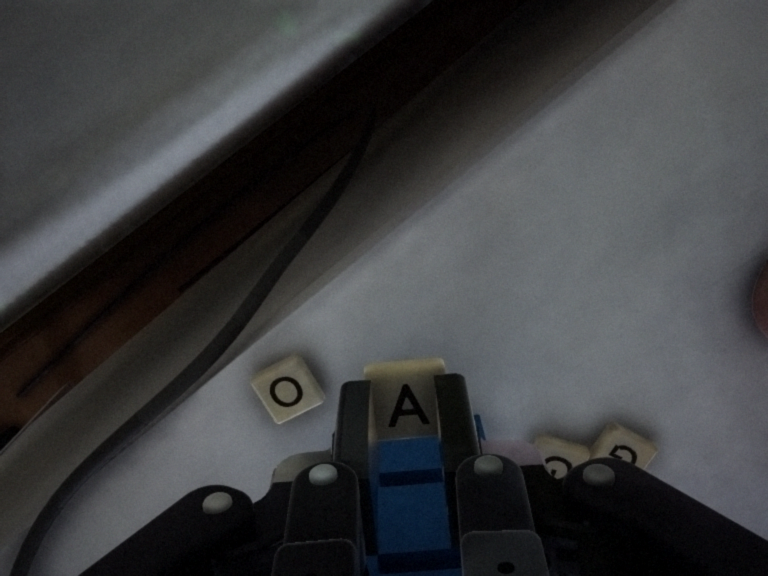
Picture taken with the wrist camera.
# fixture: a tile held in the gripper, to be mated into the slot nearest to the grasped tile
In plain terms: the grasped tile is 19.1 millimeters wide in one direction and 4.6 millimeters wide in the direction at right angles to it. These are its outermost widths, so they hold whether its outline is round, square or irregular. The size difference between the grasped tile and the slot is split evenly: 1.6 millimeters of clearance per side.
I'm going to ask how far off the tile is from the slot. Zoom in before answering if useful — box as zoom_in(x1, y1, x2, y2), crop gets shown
zoom_in(240, 246, 570, 576)
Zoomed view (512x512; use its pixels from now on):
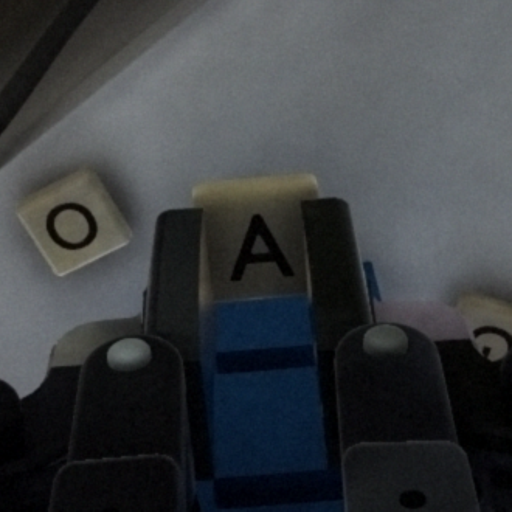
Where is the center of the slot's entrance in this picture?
(281, 488)
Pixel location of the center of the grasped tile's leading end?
(264, 294)
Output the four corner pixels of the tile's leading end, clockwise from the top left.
(203, 292), (323, 281), (326, 296), (203, 307)
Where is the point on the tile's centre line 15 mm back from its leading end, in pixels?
(256, 207)
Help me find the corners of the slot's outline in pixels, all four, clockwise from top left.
(213, 478), (346, 467), (351, 499), (212, 509)
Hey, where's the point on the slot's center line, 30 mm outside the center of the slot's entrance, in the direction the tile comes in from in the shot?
(265, 327)
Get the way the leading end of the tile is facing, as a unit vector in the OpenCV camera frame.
[0.09, 0.95, 0.31]
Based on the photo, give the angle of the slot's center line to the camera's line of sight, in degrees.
51.5°
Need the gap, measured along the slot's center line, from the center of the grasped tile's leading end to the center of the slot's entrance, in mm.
33.6 mm
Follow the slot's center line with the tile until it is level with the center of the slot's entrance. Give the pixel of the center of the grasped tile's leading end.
(281, 473)
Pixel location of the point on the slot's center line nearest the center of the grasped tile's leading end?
(263, 306)
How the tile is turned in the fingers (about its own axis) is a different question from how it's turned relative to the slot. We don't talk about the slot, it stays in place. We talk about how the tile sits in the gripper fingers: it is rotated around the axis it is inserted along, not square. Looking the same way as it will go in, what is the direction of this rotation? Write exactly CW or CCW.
CCW
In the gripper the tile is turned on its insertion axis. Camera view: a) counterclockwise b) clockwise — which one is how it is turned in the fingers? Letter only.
a
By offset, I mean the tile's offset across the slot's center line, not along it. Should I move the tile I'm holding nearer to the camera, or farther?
I should move it nearer.
